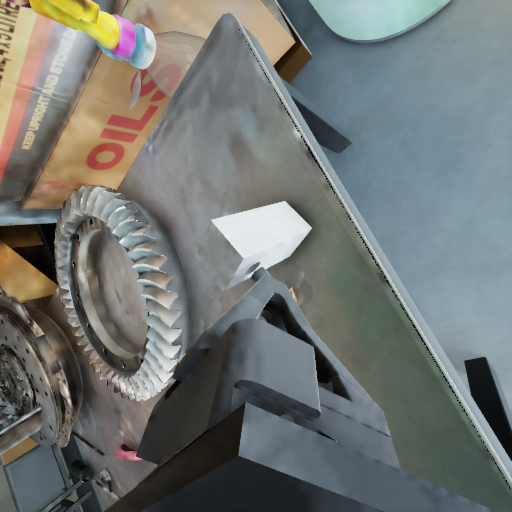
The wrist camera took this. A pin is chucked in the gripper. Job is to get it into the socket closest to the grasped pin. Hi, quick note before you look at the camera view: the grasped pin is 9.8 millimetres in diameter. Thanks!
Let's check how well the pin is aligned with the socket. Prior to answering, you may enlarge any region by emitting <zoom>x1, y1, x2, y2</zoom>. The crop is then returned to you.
<zoom>210, 210, 310, 310</zoom>
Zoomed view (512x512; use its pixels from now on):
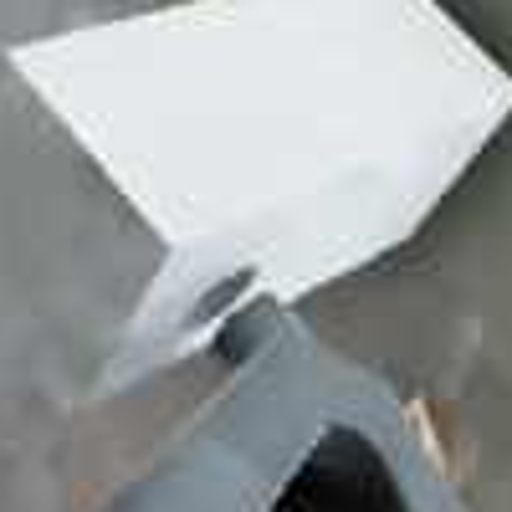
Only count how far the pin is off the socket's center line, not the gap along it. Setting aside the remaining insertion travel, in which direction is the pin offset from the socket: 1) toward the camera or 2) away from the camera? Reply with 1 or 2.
1
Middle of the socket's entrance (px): (219, 299)
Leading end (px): (239, 318)
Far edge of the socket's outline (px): (227, 308)
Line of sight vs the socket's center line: 75°
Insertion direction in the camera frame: [-0.63, -0.72, 0.29]
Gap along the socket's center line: 6 mm
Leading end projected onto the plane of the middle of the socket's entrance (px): (207, 280)
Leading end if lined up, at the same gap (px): (250, 335)
